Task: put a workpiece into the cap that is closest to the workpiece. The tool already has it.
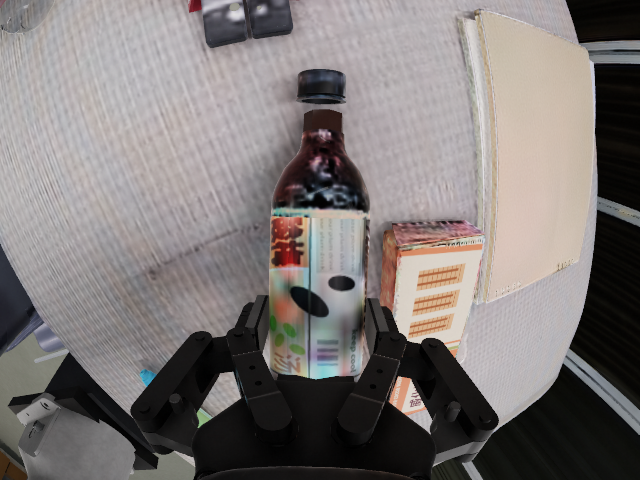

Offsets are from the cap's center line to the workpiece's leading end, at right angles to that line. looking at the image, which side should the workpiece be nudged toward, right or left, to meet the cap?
left
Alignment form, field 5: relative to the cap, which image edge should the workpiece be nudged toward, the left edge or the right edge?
Left edge
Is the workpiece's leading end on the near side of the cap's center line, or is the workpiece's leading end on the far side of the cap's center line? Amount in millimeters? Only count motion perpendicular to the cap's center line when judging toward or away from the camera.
Hard to tell from this view: probably between 3 mm to the near side and 16 mm to the far side. I'd look again from closer, or from another side.
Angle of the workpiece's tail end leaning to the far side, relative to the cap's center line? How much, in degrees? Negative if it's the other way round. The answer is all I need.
-14
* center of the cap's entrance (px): (321, 101)
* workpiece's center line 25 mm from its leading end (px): (322, 153)
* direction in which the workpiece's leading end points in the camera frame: [0.03, -1.00, -0.09]
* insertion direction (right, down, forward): [0.03, -0.94, -0.33]
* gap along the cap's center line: 9 mm
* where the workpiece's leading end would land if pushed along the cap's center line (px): (324, 102)
